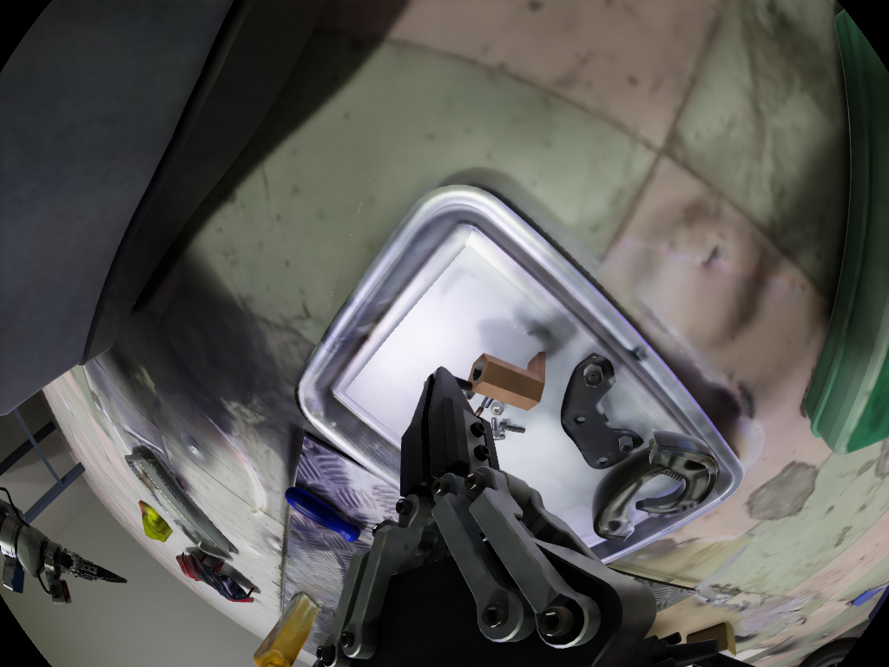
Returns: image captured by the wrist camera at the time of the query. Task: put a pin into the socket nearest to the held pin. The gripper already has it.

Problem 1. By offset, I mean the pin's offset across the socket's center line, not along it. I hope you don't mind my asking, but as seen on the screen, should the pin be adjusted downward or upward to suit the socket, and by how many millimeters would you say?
Upward, 8 mm

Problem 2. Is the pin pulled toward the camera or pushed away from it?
pulled

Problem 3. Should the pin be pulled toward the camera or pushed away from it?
pushed

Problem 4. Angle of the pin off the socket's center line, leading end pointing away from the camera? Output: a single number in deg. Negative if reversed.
13

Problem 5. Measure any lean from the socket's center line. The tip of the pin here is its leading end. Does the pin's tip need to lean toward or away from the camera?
It needs to lean toward the camera.
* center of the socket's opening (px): [477, 371]
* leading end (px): [469, 387]
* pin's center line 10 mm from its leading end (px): [453, 380]

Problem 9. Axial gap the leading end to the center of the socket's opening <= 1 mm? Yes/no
no
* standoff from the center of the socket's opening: 3 mm
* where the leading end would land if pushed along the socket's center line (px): [475, 389]
